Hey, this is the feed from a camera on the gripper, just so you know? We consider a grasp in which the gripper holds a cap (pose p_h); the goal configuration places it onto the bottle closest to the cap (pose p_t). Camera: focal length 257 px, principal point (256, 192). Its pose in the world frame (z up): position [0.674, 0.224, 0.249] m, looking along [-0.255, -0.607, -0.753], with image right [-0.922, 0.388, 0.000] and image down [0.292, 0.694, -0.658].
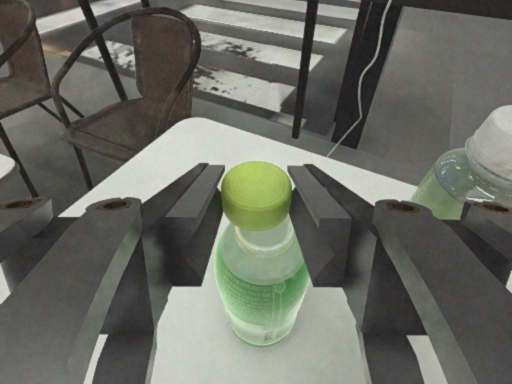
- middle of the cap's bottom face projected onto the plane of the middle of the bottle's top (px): (256, 214)
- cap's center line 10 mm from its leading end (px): (256, 187)
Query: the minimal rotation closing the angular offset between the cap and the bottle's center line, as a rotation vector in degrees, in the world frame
[-1, 1, 0]
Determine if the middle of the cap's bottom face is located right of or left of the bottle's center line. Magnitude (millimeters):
left, 4.1 mm
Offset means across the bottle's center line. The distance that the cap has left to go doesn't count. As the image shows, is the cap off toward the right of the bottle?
No
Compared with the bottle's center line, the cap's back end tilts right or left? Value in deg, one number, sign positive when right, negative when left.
0
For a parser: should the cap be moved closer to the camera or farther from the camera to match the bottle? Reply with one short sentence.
It should be moved farther from the camera.
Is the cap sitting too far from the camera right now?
No
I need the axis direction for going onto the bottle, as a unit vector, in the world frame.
[0.00, 0.00, -1.00]
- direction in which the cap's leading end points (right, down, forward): [0.00, 0.68, 0.73]
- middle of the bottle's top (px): (265, 211)
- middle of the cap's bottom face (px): (256, 203)
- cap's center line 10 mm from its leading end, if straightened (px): (256, 188)
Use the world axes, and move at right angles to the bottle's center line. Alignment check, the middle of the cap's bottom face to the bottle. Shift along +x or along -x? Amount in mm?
-x, 4.7 mm
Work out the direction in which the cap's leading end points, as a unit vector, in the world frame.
[0.02, 0.02, -1.00]
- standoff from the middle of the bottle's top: 8.8 mm
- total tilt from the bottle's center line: 2°
